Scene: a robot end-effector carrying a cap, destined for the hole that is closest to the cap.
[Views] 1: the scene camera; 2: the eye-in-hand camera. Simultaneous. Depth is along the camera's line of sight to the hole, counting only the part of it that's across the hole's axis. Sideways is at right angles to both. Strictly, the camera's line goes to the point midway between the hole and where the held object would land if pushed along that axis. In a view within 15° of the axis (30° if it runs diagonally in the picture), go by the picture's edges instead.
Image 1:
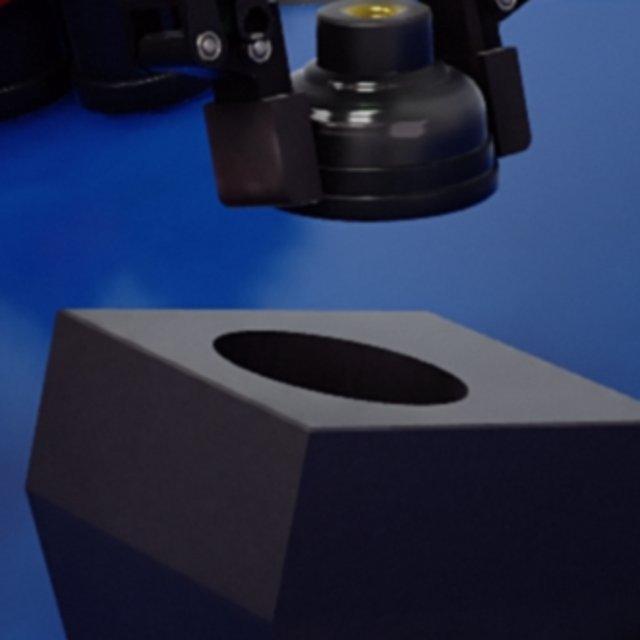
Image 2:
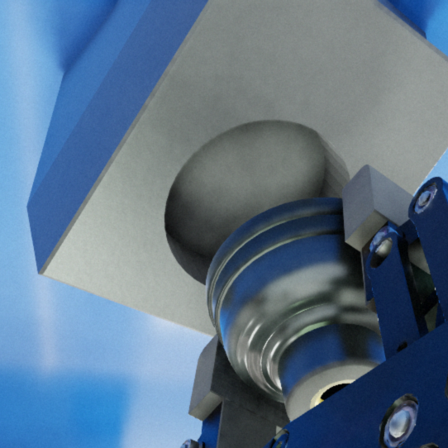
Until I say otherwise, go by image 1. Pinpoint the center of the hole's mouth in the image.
(340, 366)
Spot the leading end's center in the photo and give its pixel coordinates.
(377, 189)
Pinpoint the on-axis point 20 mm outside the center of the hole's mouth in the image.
(362, 253)
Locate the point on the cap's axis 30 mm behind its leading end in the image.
(373, 16)
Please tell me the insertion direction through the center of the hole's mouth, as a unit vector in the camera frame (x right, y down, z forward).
[-0.19, 0.97, 0.16]
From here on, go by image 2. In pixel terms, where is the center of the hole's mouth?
(262, 211)
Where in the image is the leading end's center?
(311, 280)
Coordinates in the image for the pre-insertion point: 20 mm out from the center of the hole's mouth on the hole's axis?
(291, 255)
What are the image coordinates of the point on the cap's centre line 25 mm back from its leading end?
(335, 374)
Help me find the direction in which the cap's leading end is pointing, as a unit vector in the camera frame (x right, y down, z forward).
[-0.22, -0.65, 0.73]
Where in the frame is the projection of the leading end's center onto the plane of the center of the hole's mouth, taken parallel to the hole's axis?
(263, 208)
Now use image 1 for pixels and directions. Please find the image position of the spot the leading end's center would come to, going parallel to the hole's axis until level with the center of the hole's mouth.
(343, 366)
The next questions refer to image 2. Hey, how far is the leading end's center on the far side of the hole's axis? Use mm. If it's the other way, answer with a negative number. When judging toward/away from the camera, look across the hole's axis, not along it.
-0.6
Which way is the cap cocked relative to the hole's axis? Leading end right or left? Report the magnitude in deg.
Right, 13 degrees
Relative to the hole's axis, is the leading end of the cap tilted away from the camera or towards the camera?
Towards
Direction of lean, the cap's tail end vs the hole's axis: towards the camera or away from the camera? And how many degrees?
Away, 2 degrees
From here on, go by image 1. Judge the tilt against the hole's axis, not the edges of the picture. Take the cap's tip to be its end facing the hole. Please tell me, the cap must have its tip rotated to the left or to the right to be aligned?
To the left.
